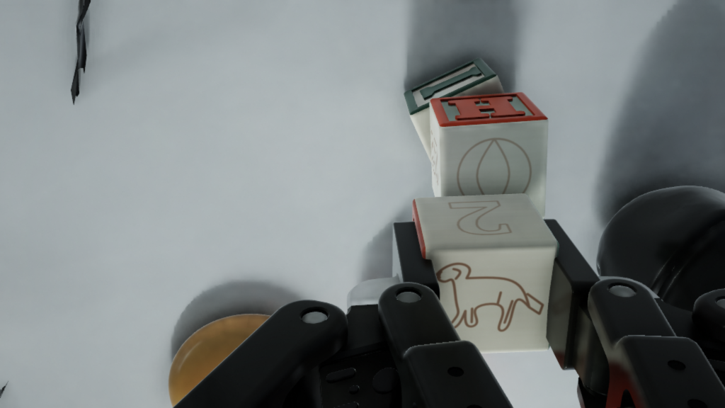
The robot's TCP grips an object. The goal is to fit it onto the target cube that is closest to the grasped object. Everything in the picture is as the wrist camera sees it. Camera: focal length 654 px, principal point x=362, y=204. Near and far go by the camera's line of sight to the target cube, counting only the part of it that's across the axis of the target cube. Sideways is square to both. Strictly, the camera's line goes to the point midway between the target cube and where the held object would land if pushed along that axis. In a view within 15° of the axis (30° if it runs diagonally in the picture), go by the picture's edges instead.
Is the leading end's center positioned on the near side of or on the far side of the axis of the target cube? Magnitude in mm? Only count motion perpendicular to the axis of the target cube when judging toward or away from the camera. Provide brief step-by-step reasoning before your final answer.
Leading end at x=468, y=244, target cube at x=494, y=174
Gap along the axis ≈ 9.2 mm
Pushed straight on, it lands at x=463, y=229
Its miss has a component of 38.7 px to the far side
Scale that way ≈ 3.22 px/mm
Offset = 38.7 / 3.22 = 12.0 mm
=> 12.0 mm to the far side

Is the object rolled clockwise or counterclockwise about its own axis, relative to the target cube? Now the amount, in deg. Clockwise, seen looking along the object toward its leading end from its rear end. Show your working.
Across its leading end, its midline runs from x=412, y=246 to x=524, y=241
Matched to the target cube, that would run from x=412, y=248 to x=524, y=239
So it's rolled about 2° clockwise
=> 2° clockwise

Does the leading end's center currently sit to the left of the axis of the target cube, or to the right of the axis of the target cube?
left

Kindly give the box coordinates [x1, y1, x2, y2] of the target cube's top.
[439, 117, 550, 228]

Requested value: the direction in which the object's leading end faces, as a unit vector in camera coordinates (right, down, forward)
[-0.02, -0.38, 0.92]
